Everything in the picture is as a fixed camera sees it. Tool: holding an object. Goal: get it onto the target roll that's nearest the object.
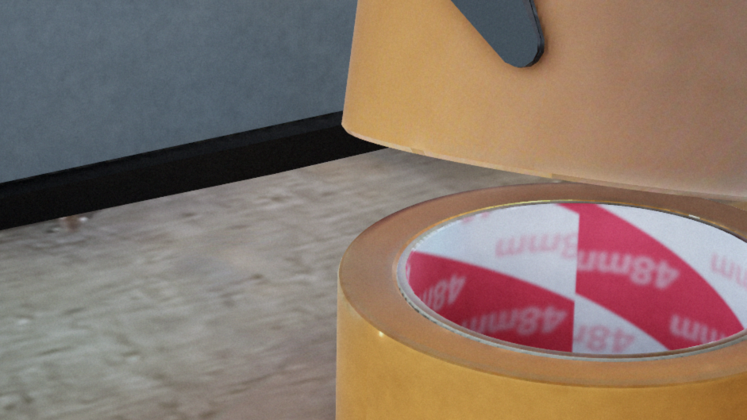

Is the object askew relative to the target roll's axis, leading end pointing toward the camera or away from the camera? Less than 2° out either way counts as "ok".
Toward

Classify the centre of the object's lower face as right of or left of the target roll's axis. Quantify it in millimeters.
Left, 0.1 mm

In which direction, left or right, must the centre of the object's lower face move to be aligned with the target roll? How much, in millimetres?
Right, 0.1 mm

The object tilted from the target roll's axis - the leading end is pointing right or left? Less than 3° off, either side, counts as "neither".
Left

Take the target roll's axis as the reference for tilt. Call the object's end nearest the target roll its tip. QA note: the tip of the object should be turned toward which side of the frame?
Right
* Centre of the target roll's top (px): (591, 273)
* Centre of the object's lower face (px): (596, 162)
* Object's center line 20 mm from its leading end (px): (610, 64)
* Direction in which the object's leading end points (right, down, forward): [-0.13, 0.98, 0.12]
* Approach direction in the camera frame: [-0.01, 0.92, 0.39]
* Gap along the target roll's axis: 24.2 mm
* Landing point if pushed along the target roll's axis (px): (590, 272)
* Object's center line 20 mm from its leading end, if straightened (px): (601, 69)
